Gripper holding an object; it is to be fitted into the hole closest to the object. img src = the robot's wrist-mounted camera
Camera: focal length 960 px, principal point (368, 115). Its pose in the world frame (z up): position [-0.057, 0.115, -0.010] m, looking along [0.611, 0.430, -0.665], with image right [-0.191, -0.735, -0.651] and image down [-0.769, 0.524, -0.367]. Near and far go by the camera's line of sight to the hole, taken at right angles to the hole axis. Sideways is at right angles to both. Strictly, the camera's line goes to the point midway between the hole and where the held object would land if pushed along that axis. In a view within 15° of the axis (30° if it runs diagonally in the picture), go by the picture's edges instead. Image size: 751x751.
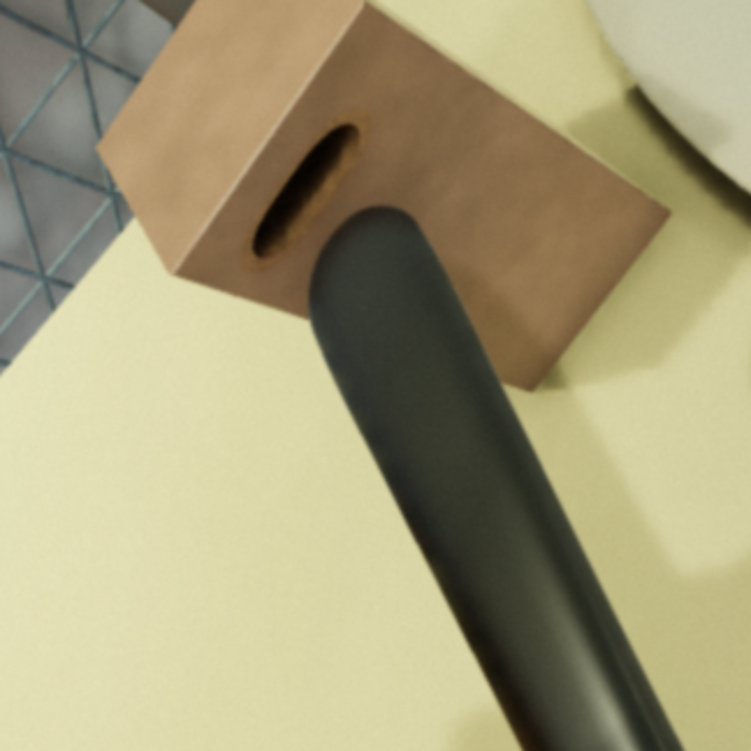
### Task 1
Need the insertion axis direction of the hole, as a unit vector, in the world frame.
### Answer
[0.90, 0.43, 0.00]
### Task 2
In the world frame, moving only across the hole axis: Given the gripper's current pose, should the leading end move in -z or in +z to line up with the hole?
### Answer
-z
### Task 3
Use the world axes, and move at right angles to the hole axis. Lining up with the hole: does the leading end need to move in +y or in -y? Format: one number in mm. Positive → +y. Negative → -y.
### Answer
1
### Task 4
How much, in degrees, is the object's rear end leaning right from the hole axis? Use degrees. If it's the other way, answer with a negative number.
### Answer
-9
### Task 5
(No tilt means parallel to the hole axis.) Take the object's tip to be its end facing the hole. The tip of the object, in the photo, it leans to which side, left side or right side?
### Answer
right
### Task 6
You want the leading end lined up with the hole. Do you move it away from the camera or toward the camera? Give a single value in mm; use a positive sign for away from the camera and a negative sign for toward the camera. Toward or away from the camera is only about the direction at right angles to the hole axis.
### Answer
2
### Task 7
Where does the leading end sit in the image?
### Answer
(338, 229)
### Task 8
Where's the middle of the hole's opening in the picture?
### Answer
(306, 192)
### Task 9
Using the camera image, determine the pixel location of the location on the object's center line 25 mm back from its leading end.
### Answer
(407, 362)
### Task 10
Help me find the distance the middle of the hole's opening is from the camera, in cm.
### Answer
14.2 cm
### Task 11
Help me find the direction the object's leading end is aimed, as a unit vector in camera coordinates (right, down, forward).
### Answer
[-0.35, -0.53, 0.77]
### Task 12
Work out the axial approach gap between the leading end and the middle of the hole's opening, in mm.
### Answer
12 mm
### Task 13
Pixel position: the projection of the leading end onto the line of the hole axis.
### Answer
(344, 236)
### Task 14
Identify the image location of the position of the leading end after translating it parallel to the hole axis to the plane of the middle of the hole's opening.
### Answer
(301, 184)
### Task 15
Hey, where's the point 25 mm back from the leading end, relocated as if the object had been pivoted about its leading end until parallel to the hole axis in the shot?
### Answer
(438, 346)
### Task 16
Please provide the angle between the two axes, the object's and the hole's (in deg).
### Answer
9°
